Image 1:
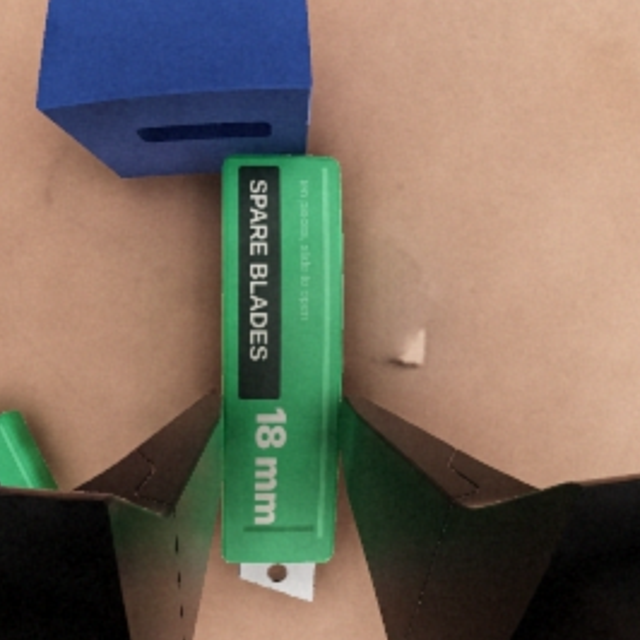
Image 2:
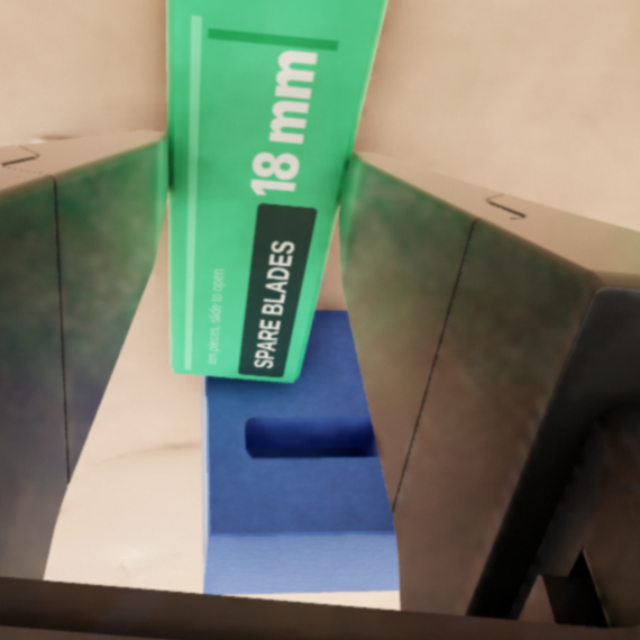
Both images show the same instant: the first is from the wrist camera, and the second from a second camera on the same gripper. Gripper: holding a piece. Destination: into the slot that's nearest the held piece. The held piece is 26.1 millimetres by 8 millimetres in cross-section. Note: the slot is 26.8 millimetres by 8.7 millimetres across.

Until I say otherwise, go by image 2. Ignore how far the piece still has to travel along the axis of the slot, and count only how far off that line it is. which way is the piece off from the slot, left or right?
left
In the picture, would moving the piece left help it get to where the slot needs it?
No
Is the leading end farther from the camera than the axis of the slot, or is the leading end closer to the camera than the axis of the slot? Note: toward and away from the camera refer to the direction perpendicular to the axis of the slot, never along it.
Farther
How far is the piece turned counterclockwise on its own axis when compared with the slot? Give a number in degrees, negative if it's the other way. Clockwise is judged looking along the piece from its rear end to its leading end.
-6
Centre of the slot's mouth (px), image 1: [204, 131]
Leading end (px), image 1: [280, 158]
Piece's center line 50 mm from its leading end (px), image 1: [281, 380]
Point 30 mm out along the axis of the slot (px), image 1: [203, 278]
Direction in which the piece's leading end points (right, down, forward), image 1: [0.00, -1.00, -0.05]
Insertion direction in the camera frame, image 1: [0.00, -1.00, -0.06]
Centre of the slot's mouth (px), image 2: [313, 436]
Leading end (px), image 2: [235, 364]
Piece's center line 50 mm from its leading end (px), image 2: [253, 199]
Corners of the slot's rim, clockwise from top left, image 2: [244, 417], [378, 416], [384, 456], [246, 458]
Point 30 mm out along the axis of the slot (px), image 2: [337, 355]
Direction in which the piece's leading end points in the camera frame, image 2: [-0.08, 0.57, 0.82]
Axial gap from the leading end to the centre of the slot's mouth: 1.1 mm
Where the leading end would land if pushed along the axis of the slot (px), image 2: [234, 367]
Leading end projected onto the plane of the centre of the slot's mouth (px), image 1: [280, 153]
